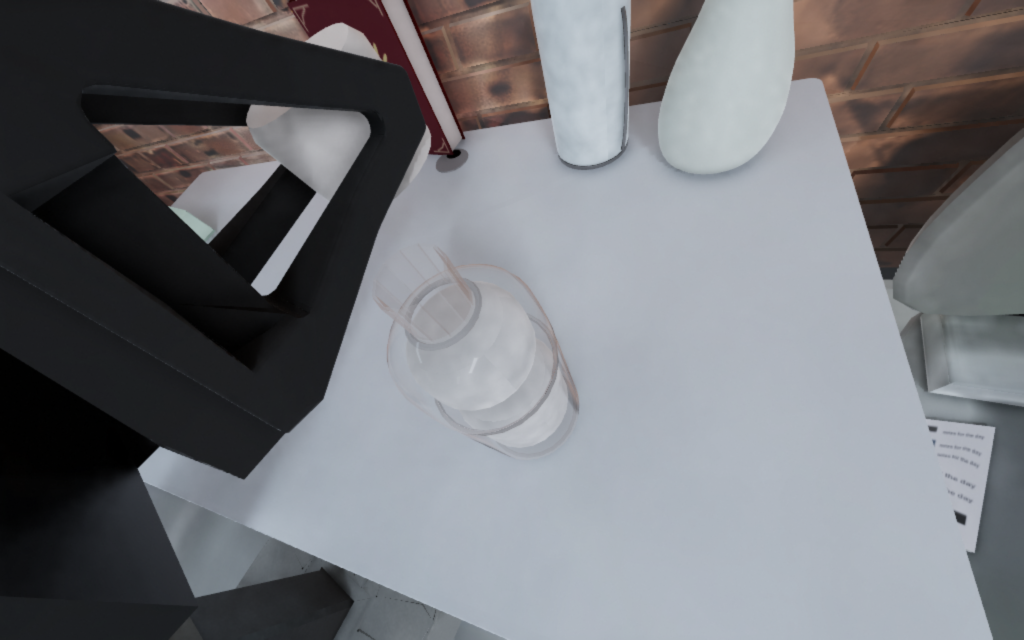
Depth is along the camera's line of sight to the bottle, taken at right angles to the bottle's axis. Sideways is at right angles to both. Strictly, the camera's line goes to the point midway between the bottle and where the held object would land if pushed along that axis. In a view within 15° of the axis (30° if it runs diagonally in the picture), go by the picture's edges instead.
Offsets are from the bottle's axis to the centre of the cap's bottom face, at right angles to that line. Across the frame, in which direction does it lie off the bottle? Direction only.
right

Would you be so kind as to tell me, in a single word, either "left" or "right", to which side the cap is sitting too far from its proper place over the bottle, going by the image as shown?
right

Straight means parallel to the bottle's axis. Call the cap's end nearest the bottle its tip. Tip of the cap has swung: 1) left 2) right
2

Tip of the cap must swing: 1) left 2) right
1

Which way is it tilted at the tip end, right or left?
right

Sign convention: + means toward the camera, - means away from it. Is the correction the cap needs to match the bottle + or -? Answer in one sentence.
The correction is +.
